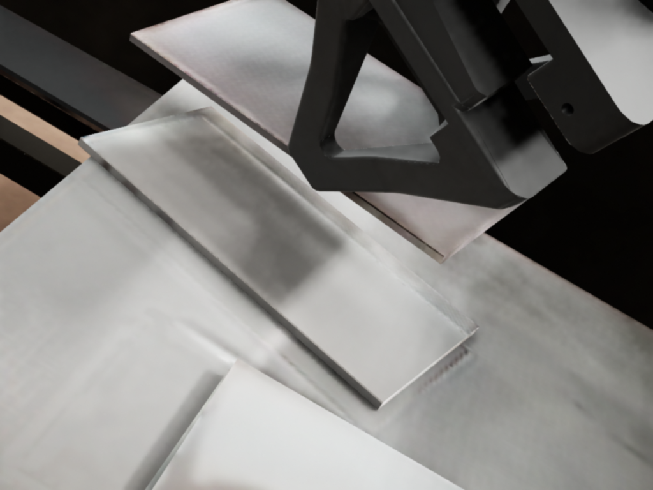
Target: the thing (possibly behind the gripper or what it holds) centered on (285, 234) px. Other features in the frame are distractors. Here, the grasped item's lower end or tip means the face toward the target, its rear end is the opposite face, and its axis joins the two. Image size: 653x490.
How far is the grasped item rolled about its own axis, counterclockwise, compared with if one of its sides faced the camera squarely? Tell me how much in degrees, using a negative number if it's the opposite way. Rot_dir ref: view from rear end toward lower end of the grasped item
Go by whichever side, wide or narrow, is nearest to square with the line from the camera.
-29
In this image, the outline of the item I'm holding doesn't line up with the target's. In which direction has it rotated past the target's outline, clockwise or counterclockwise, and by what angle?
Clockwise, 2°.
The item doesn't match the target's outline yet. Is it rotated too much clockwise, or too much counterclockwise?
It's rotated too much clockwise.
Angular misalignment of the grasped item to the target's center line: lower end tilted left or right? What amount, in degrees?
right, 9°
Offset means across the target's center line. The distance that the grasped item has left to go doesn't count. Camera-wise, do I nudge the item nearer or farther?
nearer
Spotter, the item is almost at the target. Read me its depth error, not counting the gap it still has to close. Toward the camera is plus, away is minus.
-18.8 mm
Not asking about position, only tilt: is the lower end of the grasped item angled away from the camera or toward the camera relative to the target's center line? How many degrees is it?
away, 9°
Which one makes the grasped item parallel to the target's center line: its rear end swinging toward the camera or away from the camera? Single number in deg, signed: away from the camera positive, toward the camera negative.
+9
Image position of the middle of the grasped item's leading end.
(341, 111)
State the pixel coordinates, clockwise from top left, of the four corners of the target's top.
(78, 136), (211, 105), (480, 326), (383, 404)
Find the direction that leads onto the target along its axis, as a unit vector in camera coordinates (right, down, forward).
[-0.43, 0.74, 0.51]
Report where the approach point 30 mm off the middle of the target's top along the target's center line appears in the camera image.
(330, 152)
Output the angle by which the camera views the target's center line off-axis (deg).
59°
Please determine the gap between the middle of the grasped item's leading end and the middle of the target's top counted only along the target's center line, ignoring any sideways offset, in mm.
34.1 mm
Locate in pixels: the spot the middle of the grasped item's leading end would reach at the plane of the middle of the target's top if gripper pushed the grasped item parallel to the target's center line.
(292, 201)
